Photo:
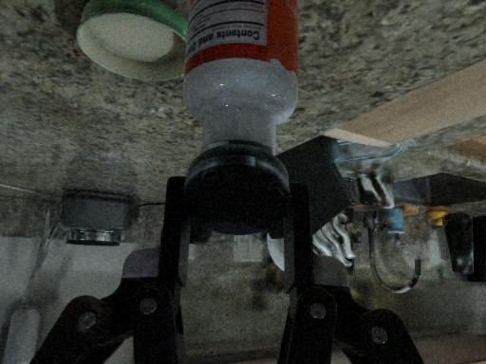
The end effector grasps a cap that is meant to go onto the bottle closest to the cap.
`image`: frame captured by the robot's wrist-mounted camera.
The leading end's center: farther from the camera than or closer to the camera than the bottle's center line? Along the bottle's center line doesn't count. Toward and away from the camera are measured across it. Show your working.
Leading end at x=237, y=179, bottle at x=238, y=152
Gap along the axis ≈ 13.7 mm
Pushed straight on, it lands at x=238, y=147
Its miss has a component of 5.0 px closer to the camera
Scale that way ≈ 0.76 px/mm
Offset = 5.0 / 0.76 = 6.6 mm
Final answer: closer
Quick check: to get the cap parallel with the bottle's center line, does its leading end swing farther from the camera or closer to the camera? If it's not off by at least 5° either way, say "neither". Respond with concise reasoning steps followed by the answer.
If it were straight, the cap would be seen about 77° from end-on
It's seen about 50° from end-on
Its rear end leans 77 - 50 = 27° closer to the camera, so its leading end points farther from the camera
Final answer: closer
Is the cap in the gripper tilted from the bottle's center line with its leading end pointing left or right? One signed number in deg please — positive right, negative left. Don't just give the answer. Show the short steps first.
Leading end at x=237, y=179
10 mm back along its center line: x=236, y=200
If it were straight, that would be at x=236, y=204
The difference has a component of 0.2 px left
At about 2.59 px/mm, that's 0.2 / 2.59 = 0.1 mm
Its rear end leans asin(0.1 / 10) = 1° that way, so its leading end points right
Final answer: 1
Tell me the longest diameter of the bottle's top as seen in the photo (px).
75
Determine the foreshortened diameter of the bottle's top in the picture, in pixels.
23
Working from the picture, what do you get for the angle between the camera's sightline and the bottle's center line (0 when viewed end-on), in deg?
72
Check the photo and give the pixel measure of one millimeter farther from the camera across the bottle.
0.7
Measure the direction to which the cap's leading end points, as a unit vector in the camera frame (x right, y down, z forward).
[0.02, -0.77, 0.64]
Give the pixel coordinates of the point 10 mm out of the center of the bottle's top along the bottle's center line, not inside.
x=237, y=175
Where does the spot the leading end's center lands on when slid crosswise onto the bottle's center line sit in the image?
x=237, y=183
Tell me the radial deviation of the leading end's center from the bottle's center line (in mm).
6.6
